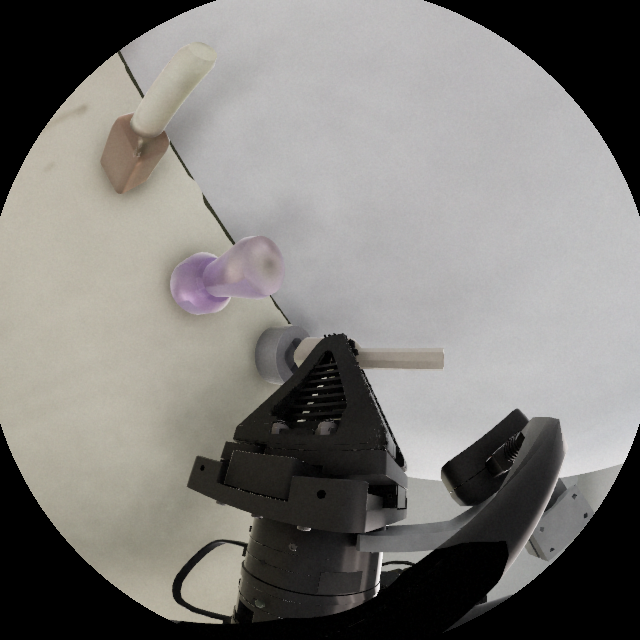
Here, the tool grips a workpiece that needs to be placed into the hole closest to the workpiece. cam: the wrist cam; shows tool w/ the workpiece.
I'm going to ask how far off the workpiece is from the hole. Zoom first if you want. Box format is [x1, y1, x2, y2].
[240, 290, 410, 460]
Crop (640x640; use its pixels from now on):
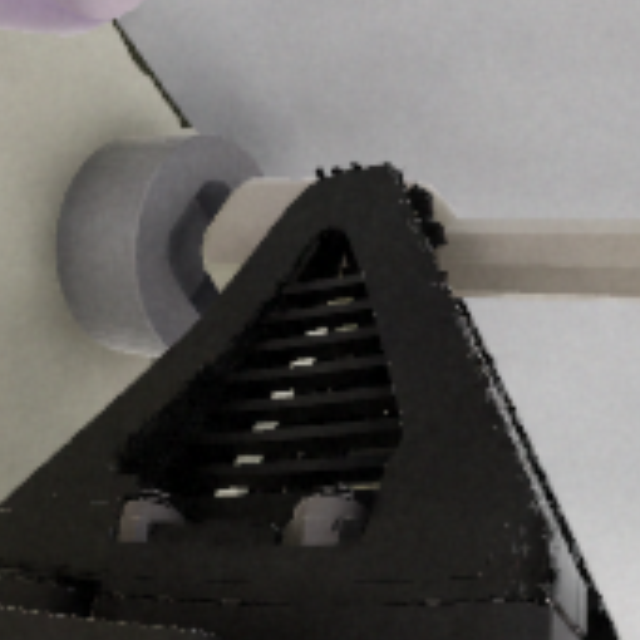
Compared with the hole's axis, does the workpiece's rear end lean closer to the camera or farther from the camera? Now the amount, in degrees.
Closer, 1 degree
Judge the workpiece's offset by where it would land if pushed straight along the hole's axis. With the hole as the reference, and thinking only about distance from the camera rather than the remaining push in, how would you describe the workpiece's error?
Closer to the camera than the target
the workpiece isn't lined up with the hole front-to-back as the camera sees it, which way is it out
forward, toward the camera
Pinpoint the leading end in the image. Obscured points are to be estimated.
[240, 249]
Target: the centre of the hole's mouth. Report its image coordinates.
[214, 249]
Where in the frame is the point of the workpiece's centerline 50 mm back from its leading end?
[501, 259]
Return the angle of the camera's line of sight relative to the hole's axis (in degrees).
52 degrees
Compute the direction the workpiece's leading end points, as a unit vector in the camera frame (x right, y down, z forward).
[-0.84, 0.05, 0.55]
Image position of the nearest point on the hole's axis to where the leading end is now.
[249, 251]
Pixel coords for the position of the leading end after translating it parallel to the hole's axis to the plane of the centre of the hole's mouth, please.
[205, 246]
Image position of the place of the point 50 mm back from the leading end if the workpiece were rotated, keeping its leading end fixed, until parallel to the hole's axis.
[503, 260]
